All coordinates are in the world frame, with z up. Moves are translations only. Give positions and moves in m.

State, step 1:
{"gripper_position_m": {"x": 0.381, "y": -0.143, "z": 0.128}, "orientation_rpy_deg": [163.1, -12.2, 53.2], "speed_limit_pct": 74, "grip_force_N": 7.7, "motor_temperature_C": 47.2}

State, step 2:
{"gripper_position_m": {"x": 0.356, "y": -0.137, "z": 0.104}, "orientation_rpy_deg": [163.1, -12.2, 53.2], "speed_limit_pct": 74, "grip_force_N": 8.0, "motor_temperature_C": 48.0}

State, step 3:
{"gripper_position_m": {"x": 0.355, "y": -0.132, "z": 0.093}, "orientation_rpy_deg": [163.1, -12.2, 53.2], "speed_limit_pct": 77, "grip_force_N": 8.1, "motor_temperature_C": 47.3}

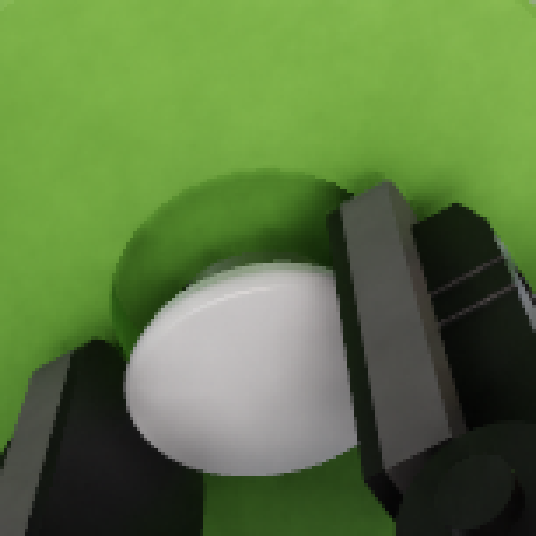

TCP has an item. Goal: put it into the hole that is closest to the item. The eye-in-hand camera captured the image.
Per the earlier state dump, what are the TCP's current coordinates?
{"x": 0.355, "y": -0.132, "z": 0.093}
